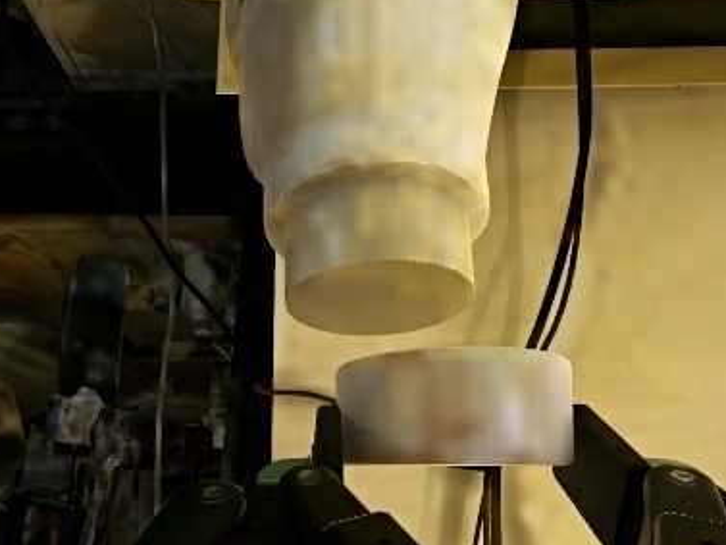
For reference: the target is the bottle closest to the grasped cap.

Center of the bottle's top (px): (378, 303)
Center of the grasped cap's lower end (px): (447, 367)
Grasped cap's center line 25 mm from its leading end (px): (450, 459)
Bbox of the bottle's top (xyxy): [285, 260, 473, 336]
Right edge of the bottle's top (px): (476, 295)
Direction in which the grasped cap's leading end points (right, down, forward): [0.00, -0.99, 0.15]
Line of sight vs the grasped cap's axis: 81°
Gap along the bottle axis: 22 mm
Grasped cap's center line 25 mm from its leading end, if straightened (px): (455, 458)
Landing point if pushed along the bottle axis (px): (441, 294)
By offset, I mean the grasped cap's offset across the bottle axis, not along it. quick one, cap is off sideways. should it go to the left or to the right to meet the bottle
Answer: to the left
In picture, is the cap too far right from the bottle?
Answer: Yes
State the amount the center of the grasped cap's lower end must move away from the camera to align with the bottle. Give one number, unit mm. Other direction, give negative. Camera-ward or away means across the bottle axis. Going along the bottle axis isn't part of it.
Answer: 3
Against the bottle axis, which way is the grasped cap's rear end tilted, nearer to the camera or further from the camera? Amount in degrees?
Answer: Further, 7°
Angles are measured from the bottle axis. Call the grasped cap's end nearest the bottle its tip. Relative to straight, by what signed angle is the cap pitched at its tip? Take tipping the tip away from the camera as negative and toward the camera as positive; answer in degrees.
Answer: +7°
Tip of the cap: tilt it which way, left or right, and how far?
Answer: 2° to the left
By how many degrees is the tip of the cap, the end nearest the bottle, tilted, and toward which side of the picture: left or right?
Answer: 2° to the right
